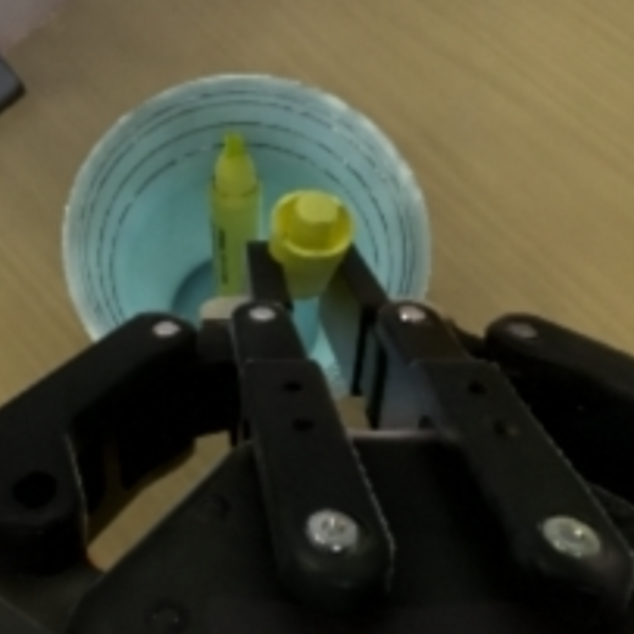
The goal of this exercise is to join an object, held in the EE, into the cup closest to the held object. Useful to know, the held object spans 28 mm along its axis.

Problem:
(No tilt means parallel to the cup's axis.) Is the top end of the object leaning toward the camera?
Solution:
No

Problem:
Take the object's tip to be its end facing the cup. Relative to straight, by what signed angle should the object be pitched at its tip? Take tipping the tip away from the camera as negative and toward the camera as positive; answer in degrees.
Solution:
-16°

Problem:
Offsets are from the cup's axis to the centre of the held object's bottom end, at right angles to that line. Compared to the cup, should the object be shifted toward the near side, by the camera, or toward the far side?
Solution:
Toward the far side, 10.5 mm.

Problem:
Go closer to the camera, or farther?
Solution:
Farther.

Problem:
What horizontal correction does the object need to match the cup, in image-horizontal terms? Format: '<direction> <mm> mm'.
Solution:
left 15.9 mm
